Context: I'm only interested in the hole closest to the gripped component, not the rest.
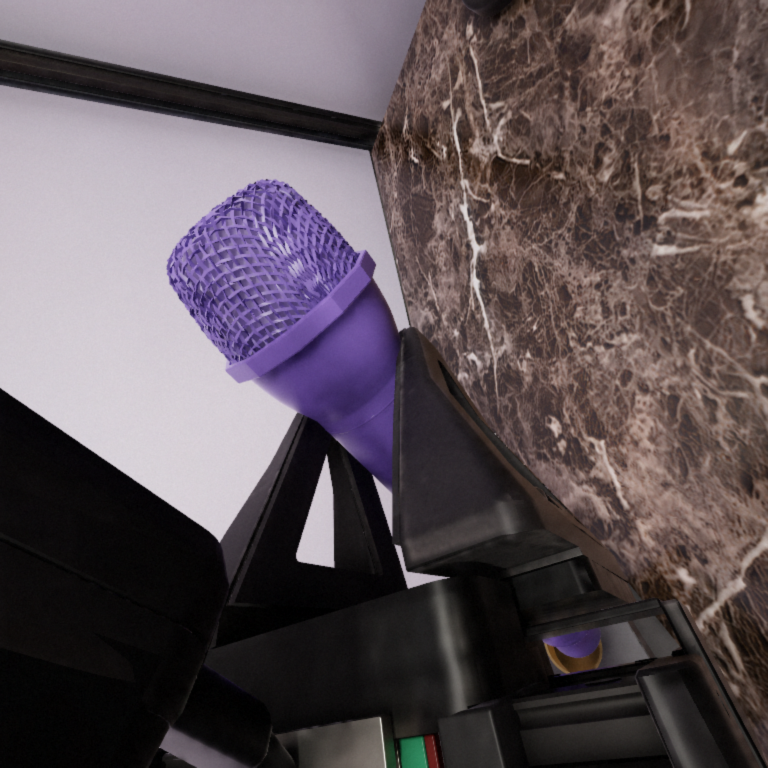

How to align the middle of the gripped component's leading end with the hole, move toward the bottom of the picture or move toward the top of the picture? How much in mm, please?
Down, 5.9 mm

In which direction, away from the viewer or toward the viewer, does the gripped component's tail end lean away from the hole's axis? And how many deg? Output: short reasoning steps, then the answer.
Leading end at (574, 630)
50 mm back along its center line: (531, 580)
If it were straight, that would be at (537, 609)
The difference has a component of 16.3 px away from the viewer
At about 2.45 px/mm, that's 16.3 / 2.45 = 6.7 mm
Its tail end leans asin(6.7 / 50) = 8° that way, so its leading end points toward the viewer
Answer: Away, 8°

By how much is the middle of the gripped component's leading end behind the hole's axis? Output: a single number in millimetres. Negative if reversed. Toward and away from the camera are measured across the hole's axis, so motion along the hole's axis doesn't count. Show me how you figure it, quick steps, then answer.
Leading end at (574, 630), hole at (571, 642)
Gap along the axis ≈ 16.0 mm
Pushed straight in, it lands at (584, 635)
Its miss has a component of 10.6 px toward the viewer
Scale that way ≈ 2.24 px/mm
Offset = 10.6 / 2.24 = 4.7 mm
Answer: -4.7

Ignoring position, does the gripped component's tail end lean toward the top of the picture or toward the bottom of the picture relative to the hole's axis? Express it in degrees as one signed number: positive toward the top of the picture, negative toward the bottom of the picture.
11
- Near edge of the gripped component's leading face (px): (600, 642)
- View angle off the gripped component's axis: 28°
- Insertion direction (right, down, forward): [0.60, 0.54, 0.59]
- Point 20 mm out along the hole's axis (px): (559, 636)
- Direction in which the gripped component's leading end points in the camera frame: [0.58, 0.70, 0.41]
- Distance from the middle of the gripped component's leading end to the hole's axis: 7.5 mm
